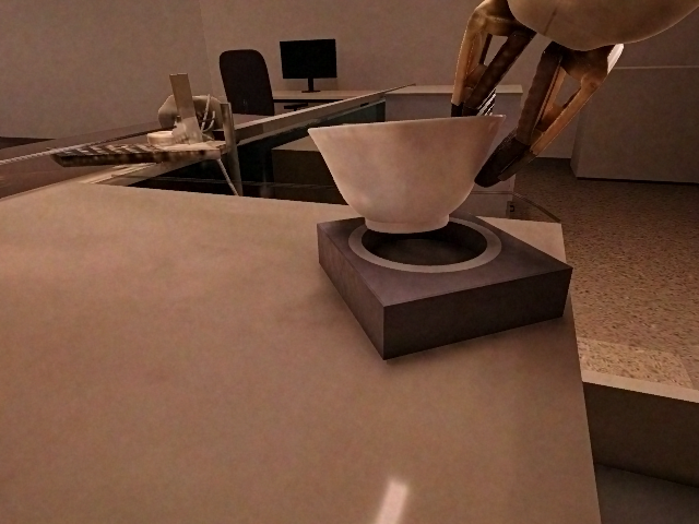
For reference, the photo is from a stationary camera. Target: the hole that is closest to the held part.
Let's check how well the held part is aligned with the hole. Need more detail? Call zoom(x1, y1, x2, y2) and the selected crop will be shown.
zoom(290, 60, 530, 300)
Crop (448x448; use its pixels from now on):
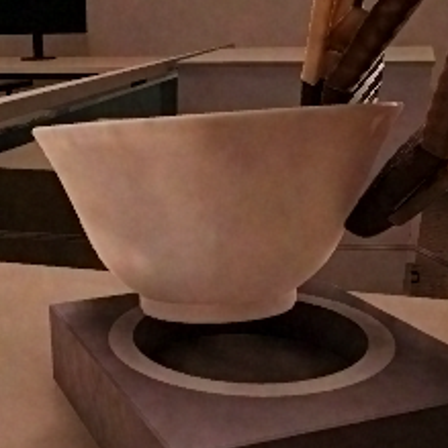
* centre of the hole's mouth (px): [248, 333]
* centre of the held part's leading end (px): [217, 305]
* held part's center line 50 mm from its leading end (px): [213, 168]
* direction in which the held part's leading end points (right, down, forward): [0.07, 0.95, 0.29]
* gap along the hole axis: 6.2 mm
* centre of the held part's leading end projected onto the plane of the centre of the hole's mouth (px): [217, 321]
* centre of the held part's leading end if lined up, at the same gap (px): [249, 318]
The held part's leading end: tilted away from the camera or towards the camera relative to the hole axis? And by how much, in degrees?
towards, 8°
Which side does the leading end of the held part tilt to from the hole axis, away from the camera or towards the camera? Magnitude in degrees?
towards, 8°
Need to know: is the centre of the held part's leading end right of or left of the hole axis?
left
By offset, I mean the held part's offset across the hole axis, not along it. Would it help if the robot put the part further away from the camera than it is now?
No
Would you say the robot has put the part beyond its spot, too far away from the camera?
Yes
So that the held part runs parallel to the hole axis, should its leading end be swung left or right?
left
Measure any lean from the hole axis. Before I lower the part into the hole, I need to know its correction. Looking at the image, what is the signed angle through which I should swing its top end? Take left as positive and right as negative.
-3°
